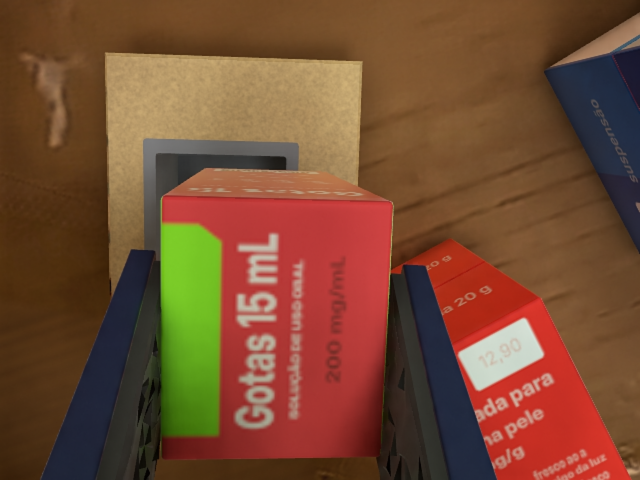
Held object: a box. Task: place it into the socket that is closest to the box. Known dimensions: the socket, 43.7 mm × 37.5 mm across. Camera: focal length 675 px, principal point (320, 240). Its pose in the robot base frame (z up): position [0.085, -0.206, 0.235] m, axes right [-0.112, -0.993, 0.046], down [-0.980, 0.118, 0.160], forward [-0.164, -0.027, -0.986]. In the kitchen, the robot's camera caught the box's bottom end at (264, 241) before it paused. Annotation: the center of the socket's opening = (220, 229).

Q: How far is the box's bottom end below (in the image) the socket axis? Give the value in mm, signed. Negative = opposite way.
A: 1.3
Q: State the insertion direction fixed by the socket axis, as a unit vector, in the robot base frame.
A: [0.00, 0.00, -1.00]
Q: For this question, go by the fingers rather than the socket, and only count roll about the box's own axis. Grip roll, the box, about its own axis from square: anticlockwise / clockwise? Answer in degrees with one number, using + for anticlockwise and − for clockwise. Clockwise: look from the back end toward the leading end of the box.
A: 2
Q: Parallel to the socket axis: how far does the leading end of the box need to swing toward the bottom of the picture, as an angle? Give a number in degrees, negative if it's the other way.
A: -1
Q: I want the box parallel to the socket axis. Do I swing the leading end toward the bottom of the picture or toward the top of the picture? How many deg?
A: up, 1 deg
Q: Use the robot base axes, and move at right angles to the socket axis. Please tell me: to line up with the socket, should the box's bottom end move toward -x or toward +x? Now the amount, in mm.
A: +x, 2.8 mm
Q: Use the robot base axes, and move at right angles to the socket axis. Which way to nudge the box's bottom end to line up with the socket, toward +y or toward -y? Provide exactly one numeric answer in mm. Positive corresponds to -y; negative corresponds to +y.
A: -13.0
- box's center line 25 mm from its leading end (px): (266, 257)
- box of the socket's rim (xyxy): [155, 152, 286, 303]
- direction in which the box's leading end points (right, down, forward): [-0.10, -0.15, 0.98]
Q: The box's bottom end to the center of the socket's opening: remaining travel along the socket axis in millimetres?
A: Unclear when looking along the axis: probably 9 to 30 mm. A look from the side would settle it.
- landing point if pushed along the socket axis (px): (266, 234)
